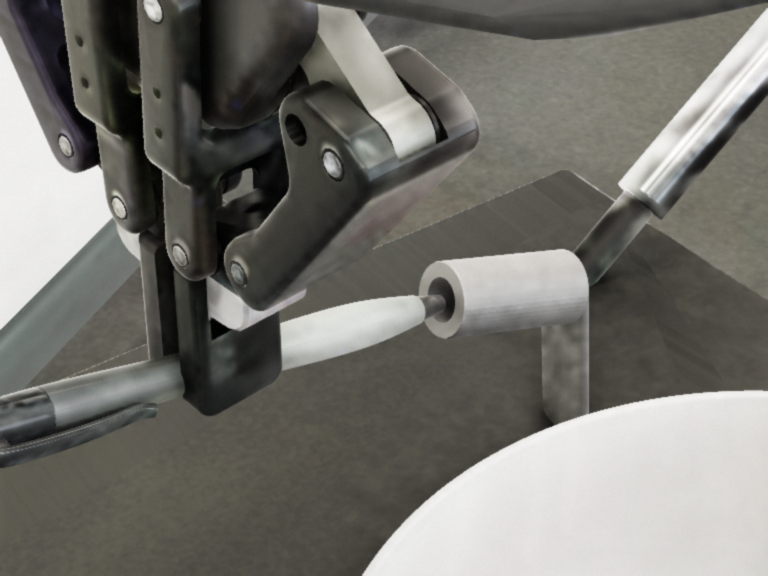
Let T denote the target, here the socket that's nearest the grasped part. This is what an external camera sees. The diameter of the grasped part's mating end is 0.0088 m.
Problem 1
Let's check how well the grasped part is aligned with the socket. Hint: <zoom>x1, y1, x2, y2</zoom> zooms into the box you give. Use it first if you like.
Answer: <zoom>320, 200, 490, 370</zoom>
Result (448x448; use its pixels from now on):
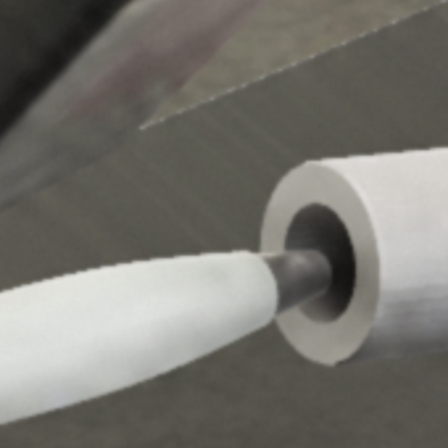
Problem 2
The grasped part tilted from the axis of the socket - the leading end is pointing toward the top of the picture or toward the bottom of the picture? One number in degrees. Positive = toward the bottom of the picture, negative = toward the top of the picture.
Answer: -7
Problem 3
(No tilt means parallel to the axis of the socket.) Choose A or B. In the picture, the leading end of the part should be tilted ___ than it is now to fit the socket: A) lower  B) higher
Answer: A
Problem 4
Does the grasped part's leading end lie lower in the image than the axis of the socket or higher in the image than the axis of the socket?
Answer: lower
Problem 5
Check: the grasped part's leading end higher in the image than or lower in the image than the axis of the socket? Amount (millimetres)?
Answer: 0.7 mm lower
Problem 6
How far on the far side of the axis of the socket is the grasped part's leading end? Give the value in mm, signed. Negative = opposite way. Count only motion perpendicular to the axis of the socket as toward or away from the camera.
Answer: -1.4
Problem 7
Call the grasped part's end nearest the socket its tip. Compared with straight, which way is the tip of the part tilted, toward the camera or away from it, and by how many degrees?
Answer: Away from the camera, 8°
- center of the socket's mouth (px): [319, 263]
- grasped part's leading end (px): [317, 271]
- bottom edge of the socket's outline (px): [326, 324]
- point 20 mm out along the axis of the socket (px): [135, 283]
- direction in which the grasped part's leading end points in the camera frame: [0.72, -0.19, 0.67]
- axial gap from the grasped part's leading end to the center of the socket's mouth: 1.3 mm
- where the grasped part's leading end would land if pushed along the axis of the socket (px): [329, 270]
